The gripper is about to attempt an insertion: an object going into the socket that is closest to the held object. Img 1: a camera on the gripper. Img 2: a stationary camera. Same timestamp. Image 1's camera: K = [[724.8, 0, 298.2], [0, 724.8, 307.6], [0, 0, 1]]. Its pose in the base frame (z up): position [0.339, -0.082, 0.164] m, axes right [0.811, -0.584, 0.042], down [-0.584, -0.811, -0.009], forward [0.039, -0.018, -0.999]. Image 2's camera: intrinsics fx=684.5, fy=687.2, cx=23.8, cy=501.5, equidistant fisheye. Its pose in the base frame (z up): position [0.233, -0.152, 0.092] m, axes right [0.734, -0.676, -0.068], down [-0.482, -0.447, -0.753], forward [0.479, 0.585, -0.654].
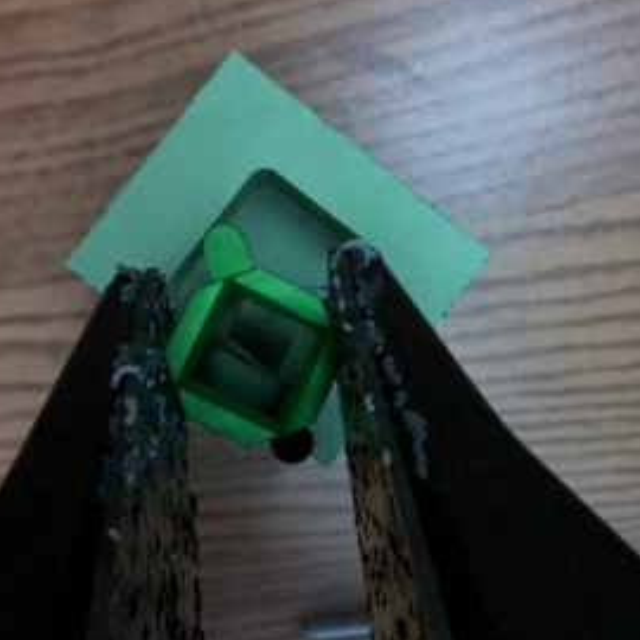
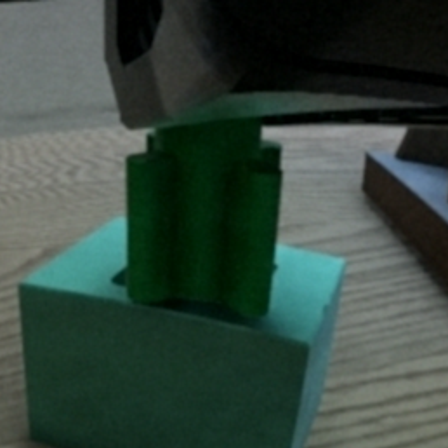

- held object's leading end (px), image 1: (261, 334)
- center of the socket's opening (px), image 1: (276, 277)
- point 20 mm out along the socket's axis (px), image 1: (278, 269)
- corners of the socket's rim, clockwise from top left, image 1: (261, 160), (392, 262), (291, 393), (159, 291)
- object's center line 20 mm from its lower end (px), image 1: (259, 342)
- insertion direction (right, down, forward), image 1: [-0.04, 0.01, 1.00]
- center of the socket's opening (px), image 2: (198, 271)
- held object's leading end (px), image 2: (203, 281)
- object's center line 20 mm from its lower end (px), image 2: (208, 180)
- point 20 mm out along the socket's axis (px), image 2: (202, 177)
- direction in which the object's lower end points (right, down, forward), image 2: [0.07, 0.74, 0.67]
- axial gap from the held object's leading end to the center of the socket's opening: 2.2 mm
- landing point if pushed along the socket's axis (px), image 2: (202, 291)
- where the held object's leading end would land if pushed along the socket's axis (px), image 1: (261, 334)
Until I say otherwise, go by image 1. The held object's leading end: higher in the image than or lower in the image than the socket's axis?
lower
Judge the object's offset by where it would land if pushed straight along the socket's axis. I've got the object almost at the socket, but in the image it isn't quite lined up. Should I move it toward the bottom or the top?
top
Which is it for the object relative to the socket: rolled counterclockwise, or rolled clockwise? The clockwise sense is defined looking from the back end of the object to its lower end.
counterclockwise
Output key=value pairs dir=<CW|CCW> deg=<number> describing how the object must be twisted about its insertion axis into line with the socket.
dir=CW deg=12
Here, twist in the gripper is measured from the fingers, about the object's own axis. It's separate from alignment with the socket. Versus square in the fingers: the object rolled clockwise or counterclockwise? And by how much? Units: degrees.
32 degrees clockwise
